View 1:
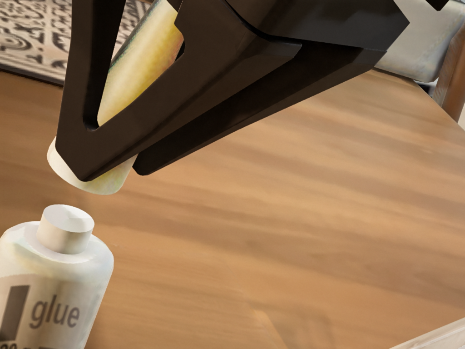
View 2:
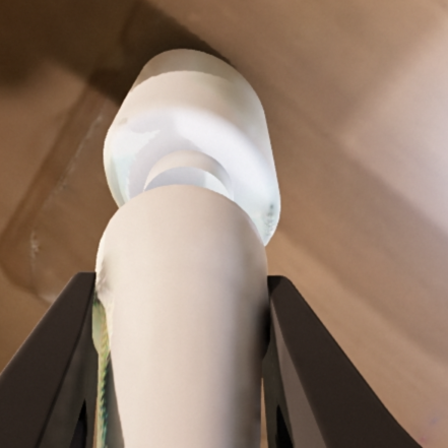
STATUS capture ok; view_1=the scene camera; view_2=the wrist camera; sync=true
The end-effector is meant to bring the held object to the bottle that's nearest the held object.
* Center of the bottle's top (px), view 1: (69, 218)
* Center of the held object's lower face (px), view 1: (84, 170)
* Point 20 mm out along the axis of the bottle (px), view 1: (88, 160)
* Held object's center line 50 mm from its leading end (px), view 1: (162, 28)
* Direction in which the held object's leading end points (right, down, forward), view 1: [-0.49, 0.77, 0.41]
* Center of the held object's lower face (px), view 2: (182, 256)
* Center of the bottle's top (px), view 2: (186, 212)
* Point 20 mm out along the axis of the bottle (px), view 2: (177, 272)
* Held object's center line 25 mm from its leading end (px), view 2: (177, 401)
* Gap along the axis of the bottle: 16 mm
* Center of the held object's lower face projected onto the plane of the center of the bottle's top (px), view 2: (189, 208)
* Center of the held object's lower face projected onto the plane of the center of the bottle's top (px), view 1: (68, 216)

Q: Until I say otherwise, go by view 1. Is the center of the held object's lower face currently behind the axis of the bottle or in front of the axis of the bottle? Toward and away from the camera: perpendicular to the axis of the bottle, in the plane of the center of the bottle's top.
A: Behind

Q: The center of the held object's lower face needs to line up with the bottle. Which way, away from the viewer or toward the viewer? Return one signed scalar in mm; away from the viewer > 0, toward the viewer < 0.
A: -1

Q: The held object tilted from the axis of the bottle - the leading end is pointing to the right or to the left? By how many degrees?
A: Left, 9°

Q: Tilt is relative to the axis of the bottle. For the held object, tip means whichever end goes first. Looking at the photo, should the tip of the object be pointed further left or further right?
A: It should be pointed further right.

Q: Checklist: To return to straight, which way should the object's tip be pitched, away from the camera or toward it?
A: The tip should be pitched 4° toward the camera.

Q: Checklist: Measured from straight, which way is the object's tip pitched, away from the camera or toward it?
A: The tip is pitched 4° away from the camera.
